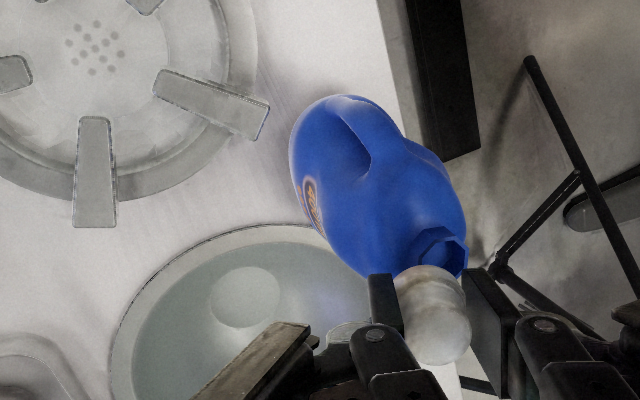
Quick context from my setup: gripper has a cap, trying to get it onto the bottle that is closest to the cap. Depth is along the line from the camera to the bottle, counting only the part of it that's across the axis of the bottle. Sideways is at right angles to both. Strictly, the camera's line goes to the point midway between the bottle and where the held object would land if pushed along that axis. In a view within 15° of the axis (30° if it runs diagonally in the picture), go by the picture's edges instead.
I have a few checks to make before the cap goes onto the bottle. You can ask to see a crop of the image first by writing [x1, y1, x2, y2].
[310, 170, 510, 370]
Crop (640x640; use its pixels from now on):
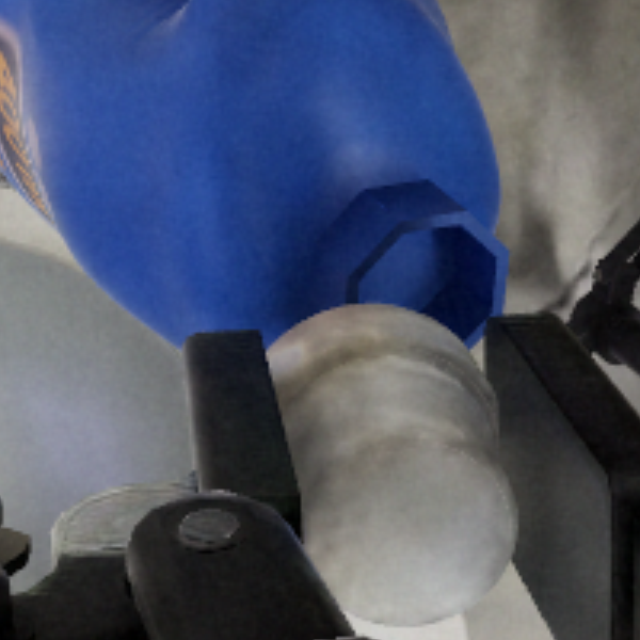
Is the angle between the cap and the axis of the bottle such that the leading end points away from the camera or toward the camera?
away
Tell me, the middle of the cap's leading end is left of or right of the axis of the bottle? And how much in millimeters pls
left, 13 mm
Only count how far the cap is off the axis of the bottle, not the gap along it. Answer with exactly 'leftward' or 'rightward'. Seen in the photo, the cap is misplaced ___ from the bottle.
leftward
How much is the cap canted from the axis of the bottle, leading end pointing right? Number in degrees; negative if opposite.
8
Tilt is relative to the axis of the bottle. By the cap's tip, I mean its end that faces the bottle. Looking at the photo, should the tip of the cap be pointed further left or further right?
It should be pointed further left.
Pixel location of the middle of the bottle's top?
(427, 297)
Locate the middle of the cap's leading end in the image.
(363, 416)
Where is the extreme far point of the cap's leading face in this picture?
(439, 502)
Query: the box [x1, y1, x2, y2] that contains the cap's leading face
[240, 301, 487, 527]
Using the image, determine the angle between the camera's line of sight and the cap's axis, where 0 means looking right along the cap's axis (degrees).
27 degrees
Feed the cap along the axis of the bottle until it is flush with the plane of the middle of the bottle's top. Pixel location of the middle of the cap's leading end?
(337, 387)
